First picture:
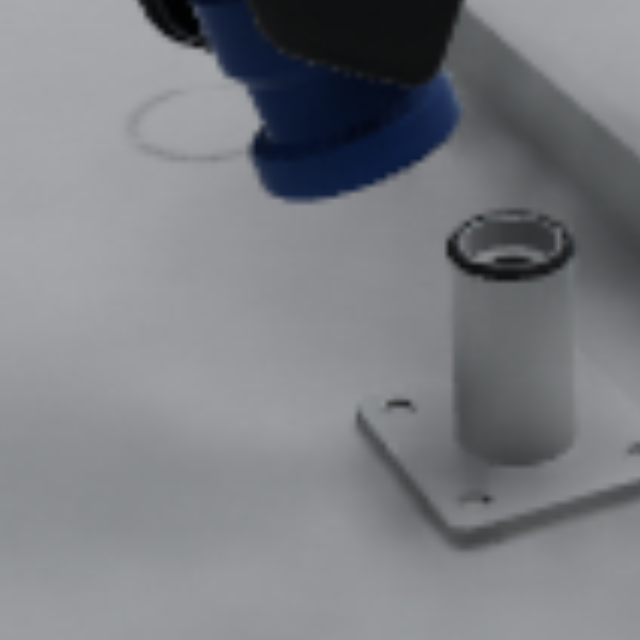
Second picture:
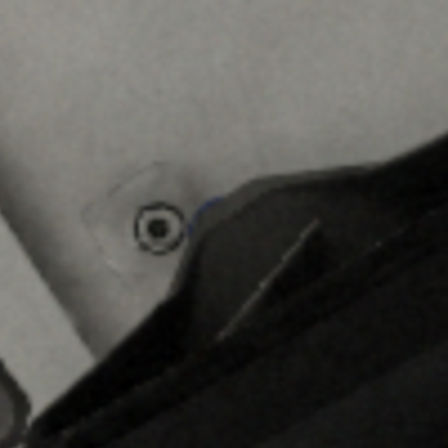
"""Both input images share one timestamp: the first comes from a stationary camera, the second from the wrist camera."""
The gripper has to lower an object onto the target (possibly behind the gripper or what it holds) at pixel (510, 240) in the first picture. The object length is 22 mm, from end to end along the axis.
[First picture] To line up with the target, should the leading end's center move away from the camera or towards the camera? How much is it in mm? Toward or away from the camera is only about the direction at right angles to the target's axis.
Towards, 3 mm
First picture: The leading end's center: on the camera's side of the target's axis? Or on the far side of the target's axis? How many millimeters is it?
Far side, 3 mm
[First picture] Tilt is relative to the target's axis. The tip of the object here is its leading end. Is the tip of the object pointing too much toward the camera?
Yes
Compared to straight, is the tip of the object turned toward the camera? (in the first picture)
Yes
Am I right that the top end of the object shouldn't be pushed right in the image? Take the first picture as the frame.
No
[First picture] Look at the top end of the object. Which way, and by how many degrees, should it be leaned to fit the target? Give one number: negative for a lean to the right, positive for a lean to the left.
-18°
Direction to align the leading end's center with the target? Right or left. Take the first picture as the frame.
Right
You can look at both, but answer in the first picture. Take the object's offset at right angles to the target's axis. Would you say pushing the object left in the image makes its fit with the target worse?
Yes
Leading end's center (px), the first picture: (364, 152)
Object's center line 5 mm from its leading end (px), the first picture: (336, 87)
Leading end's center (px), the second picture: (225, 239)
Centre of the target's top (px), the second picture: (160, 228)
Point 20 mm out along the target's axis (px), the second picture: (176, 228)
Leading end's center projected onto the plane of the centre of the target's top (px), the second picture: (219, 239)
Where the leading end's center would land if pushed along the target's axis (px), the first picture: (368, 221)
